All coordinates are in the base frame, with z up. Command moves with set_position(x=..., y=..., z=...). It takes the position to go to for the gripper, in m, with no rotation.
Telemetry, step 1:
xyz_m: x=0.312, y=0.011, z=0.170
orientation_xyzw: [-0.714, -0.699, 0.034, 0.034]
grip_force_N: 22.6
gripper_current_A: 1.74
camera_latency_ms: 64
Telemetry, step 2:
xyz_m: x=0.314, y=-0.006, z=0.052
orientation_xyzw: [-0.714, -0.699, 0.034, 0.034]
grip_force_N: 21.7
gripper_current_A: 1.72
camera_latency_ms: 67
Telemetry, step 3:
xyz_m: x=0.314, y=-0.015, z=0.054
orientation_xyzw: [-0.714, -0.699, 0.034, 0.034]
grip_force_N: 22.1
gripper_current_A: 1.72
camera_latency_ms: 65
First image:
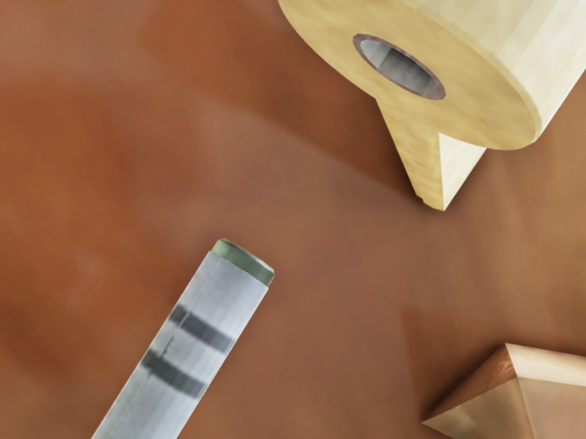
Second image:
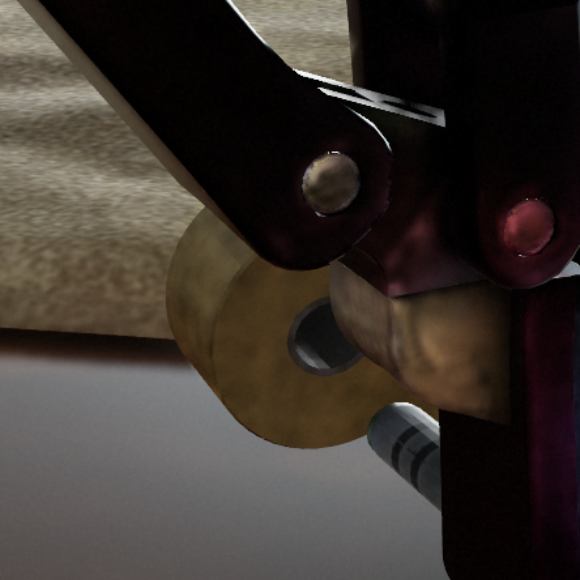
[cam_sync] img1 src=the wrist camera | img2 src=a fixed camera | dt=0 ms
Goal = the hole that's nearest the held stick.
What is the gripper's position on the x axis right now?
0.314
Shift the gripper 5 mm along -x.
set_position(x=0.309, y=-0.015, z=0.054)
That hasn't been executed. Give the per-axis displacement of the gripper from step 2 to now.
x=0.000, y=-0.009, z=0.002
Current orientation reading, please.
[-0.714, -0.699, 0.034, 0.034]
